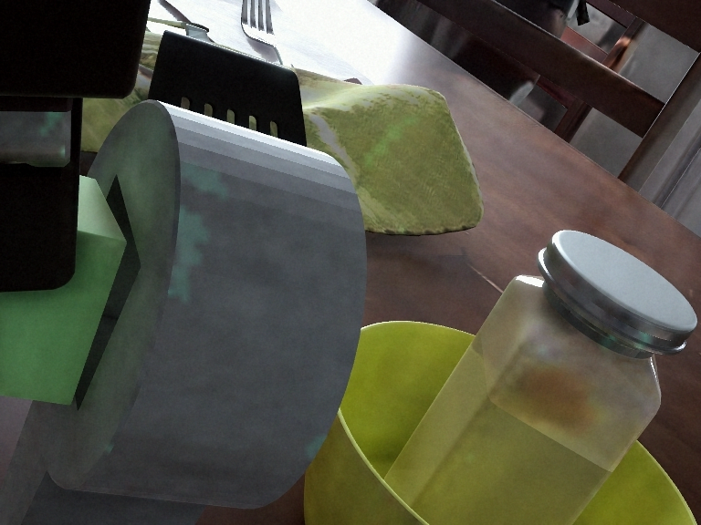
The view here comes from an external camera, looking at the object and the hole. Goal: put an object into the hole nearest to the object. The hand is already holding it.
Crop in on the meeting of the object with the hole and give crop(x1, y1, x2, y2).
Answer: crop(0, 100, 410, 510)
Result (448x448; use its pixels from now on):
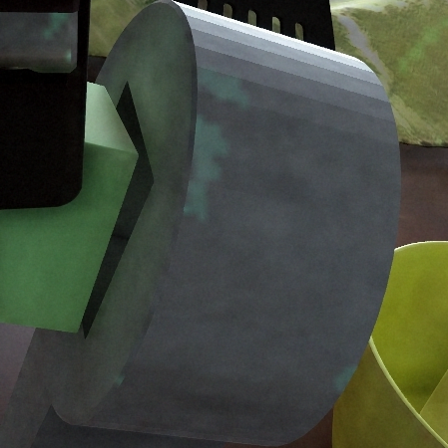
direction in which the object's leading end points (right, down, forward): [0.85, 0.21, 0.48]
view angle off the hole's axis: 74 deg
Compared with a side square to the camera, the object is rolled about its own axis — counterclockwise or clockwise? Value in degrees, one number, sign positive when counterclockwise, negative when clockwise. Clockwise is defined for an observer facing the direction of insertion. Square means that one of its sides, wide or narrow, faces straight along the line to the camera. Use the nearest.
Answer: -22
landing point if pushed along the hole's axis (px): [109, 207]
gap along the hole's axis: 3.1 mm
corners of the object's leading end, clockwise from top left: [104, 85], [139, 155], [77, 334], [51, 244]
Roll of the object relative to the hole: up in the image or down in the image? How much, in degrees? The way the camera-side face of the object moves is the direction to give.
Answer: up, 10 deg
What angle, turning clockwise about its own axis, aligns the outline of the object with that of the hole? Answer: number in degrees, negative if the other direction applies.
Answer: 10
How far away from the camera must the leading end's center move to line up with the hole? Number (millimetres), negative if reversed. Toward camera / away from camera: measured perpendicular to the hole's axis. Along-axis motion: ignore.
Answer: 1.8
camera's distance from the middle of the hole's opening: 19.4 cm
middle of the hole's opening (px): [106, 205]
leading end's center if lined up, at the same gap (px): [89, 202]
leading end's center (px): [91, 203]
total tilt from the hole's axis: 0 deg
